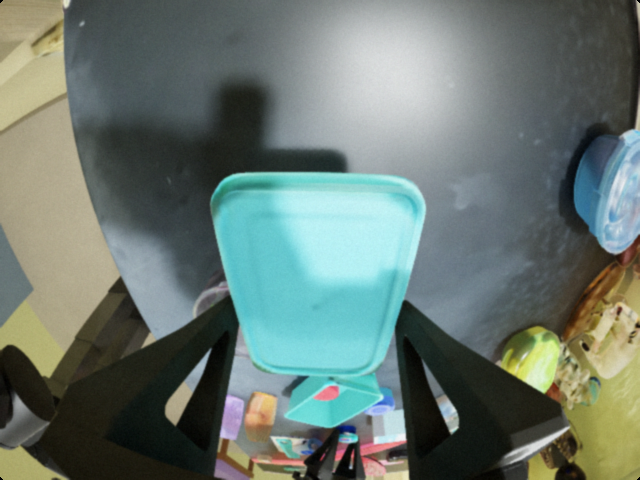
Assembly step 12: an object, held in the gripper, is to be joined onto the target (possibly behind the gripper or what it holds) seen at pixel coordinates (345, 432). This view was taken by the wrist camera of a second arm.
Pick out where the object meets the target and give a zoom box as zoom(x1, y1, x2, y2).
zoom(300, 370, 400, 470)
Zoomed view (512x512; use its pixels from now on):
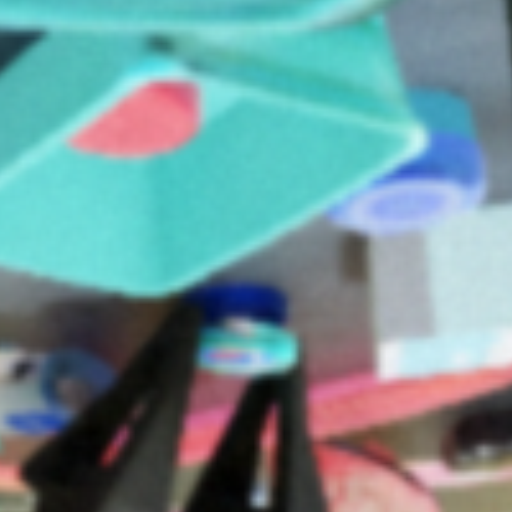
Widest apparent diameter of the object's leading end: 116 px
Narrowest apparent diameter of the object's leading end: 38 px
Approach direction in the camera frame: [0.03, -0.51, 0.86]
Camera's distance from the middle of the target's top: 47.9 cm
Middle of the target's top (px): (234, 321)
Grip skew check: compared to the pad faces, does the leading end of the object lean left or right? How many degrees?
Can't tell exactly from this view: probably between 41 degrees left and 21 degrees right. A closer look or another angle would help.
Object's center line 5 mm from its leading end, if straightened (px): (240, 354)
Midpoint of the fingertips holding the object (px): (240, 321)
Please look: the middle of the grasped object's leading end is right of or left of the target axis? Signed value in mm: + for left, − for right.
-2
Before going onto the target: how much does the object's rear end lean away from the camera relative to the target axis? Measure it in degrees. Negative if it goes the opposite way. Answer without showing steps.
-3
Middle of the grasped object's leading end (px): (239, 340)
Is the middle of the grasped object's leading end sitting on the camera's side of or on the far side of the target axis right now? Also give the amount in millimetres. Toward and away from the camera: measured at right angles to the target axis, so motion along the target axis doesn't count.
Hard to tell from this view: somewhere between 13 mm to the camera's side and 10 mm to the far side. A closer look or another angle would help.
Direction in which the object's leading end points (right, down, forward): [0.18, -0.47, 0.86]
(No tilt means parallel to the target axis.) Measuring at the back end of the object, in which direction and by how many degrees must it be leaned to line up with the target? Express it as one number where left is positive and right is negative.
-8°
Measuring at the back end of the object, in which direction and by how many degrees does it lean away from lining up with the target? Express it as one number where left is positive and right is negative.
+8°
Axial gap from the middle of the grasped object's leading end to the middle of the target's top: 7 mm
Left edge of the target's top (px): (178, 323)
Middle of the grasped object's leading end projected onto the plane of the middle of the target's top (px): (239, 320)
